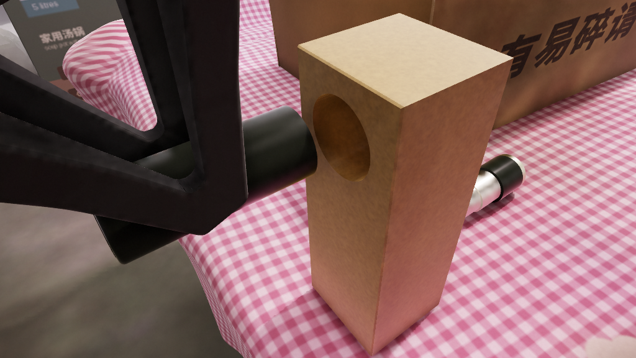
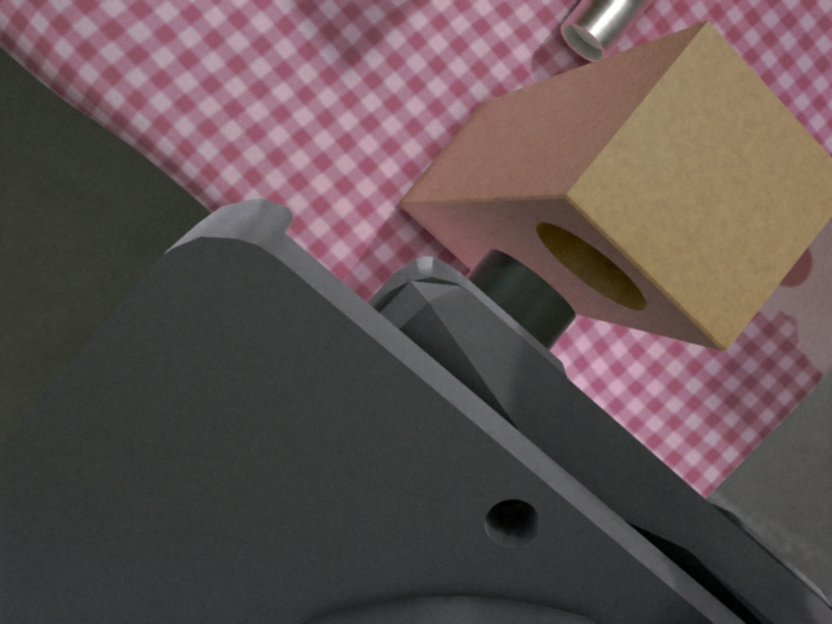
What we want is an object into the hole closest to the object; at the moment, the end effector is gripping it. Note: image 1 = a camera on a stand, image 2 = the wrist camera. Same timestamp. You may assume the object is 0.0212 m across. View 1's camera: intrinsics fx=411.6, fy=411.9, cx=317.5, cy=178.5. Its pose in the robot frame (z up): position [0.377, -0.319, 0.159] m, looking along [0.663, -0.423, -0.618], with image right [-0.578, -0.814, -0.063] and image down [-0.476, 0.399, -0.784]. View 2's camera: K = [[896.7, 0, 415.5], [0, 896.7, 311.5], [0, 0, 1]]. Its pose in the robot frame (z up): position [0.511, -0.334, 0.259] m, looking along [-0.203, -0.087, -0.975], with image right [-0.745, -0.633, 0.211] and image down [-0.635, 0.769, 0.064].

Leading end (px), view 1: (295, 141)
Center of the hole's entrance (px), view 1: (339, 139)
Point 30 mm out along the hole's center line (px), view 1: (245, 181)
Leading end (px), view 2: (531, 284)
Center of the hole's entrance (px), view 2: (590, 267)
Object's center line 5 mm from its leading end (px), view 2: (514, 304)
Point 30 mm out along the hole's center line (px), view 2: (493, 387)
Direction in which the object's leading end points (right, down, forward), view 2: [0.63, -0.77, 0.09]
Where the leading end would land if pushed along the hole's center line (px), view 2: (564, 243)
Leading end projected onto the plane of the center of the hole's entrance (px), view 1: (324, 129)
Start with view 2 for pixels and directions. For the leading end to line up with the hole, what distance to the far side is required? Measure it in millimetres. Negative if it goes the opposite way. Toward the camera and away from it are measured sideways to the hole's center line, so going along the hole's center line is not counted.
2
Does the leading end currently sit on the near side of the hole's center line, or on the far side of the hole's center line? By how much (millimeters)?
Near side, 2 mm
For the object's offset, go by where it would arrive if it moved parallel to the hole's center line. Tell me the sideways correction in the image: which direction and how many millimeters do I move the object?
Right, 7 mm
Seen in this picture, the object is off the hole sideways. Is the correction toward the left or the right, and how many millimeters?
Toward the right, 7 mm
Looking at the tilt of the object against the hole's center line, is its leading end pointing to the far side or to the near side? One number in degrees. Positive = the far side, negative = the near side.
0
